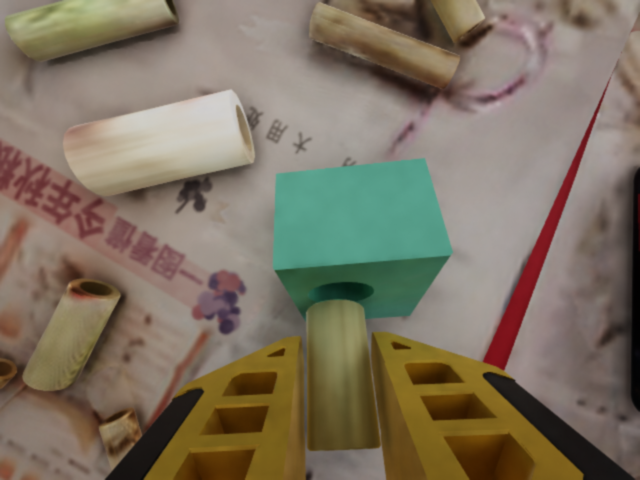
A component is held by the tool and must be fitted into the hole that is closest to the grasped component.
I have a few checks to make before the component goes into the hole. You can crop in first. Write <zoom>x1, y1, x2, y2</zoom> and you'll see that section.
<zoom>150, 200, 430, 480</zoom>
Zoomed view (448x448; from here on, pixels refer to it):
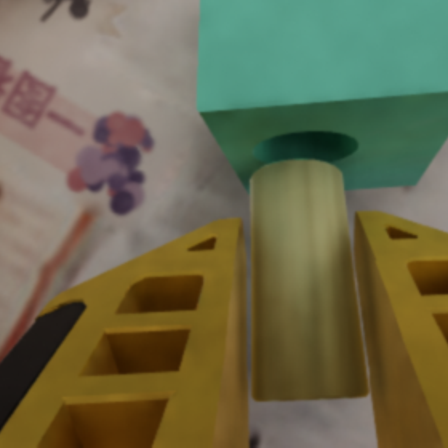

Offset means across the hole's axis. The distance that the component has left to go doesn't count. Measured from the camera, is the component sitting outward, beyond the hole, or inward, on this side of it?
Outward

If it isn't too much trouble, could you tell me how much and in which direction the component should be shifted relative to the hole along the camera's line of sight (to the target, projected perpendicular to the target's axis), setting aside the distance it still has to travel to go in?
11 mm toward the camera

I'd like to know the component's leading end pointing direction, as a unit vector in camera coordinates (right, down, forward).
[-0.03, -0.82, 0.57]

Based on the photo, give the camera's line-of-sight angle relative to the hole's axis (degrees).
72

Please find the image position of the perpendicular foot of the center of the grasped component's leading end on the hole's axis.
(306, 159)

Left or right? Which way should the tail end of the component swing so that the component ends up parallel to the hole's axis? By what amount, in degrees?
0 degrees

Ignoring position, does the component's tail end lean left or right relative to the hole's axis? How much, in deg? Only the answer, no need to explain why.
0 degrees

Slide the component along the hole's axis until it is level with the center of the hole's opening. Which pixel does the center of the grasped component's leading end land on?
(295, 167)

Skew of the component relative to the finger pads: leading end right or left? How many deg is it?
0 degrees

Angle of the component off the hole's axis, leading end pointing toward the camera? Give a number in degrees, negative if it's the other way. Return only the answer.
-6

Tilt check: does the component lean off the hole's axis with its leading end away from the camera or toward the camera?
Away

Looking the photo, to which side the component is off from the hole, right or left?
Left

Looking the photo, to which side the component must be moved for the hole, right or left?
Right

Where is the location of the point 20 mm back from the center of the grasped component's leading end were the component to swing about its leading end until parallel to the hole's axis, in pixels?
(303, 282)

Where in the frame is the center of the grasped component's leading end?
(296, 176)

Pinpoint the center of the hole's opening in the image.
(305, 150)

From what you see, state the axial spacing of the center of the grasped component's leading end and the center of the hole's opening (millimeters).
2

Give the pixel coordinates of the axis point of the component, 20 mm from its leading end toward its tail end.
(303, 281)
